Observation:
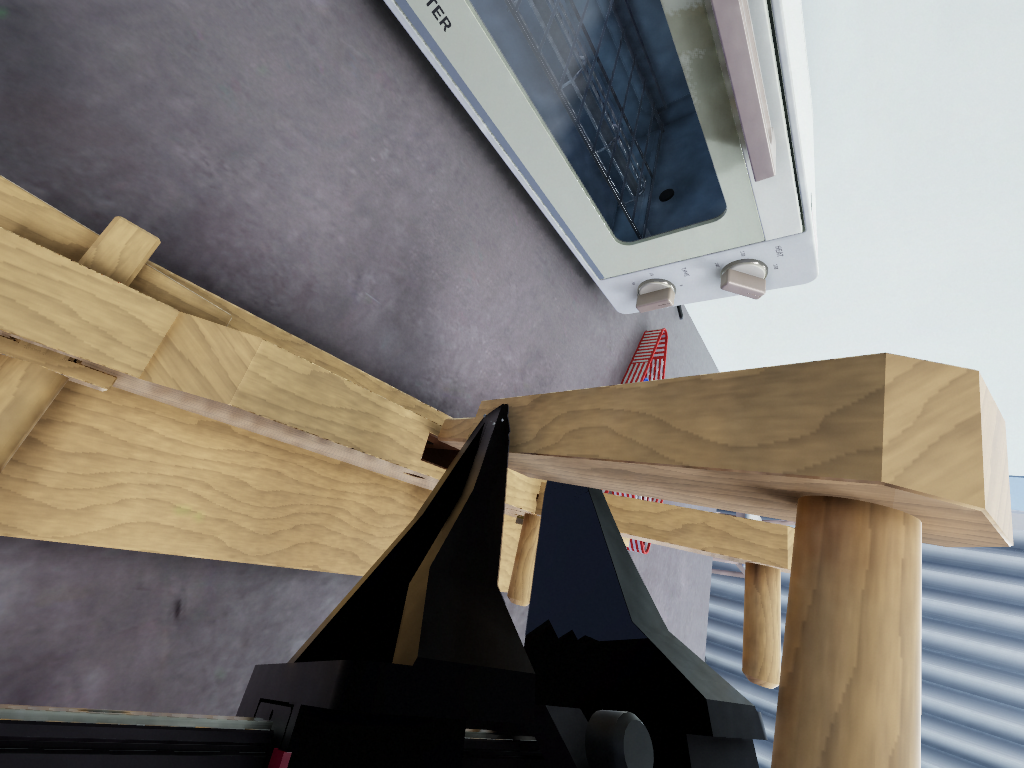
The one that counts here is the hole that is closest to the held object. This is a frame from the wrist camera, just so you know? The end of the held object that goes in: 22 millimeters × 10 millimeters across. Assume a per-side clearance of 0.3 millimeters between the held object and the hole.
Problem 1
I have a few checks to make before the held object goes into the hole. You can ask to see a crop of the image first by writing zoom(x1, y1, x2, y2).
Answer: zoom(320, 300, 610, 590)
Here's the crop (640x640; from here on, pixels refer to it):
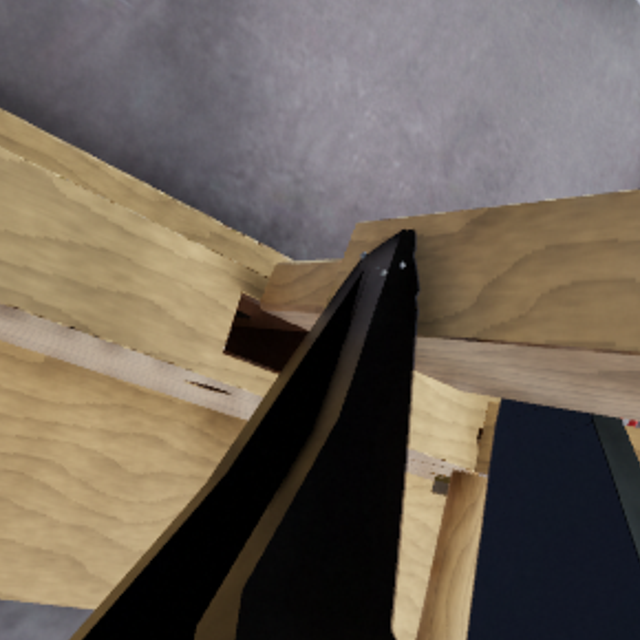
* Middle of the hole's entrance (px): (277, 341)
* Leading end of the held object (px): (312, 305)
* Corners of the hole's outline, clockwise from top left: (243, 294), (324, 331), (309, 384), (224, 351)
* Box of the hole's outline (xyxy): [224, 294, 324, 384]
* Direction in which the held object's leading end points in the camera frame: [-0.55, 0.09, 0.83]
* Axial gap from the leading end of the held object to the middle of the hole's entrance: 5.8 mm
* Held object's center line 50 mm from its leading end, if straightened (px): (523, 316)
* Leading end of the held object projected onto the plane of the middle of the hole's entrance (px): (293, 304)
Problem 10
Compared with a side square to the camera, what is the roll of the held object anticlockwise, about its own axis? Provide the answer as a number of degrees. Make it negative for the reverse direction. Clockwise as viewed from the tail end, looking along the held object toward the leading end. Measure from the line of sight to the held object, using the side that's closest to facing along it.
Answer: -19.9
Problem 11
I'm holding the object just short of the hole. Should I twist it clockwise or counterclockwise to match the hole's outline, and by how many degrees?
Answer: Counterclockwise, 2.5 degrees.
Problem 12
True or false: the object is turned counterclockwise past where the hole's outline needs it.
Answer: False
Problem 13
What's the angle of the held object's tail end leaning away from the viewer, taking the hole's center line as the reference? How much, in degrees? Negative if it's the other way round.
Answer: -16.5
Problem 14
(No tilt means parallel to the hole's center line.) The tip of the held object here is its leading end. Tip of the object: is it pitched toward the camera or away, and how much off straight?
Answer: Away, 16.5°
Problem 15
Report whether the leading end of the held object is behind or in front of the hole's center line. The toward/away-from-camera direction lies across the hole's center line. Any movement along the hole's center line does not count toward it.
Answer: Behind
